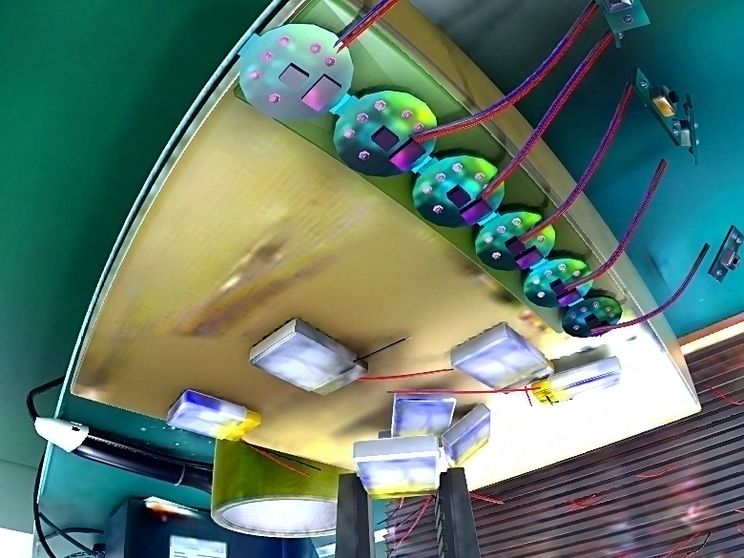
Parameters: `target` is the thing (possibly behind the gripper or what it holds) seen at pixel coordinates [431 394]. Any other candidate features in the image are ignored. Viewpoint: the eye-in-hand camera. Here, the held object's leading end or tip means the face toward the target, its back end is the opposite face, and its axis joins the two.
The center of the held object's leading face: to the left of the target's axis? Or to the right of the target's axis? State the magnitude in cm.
0.0 cm

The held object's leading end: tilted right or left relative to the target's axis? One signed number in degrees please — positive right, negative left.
+0.2

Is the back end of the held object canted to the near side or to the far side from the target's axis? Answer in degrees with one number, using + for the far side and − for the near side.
-3.4

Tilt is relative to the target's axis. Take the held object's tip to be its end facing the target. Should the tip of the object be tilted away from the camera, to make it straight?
No

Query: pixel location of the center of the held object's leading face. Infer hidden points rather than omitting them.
[440, 489]

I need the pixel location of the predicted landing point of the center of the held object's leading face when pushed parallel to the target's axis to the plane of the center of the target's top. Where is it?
[430, 393]

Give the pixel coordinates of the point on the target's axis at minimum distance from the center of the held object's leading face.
[441, 489]
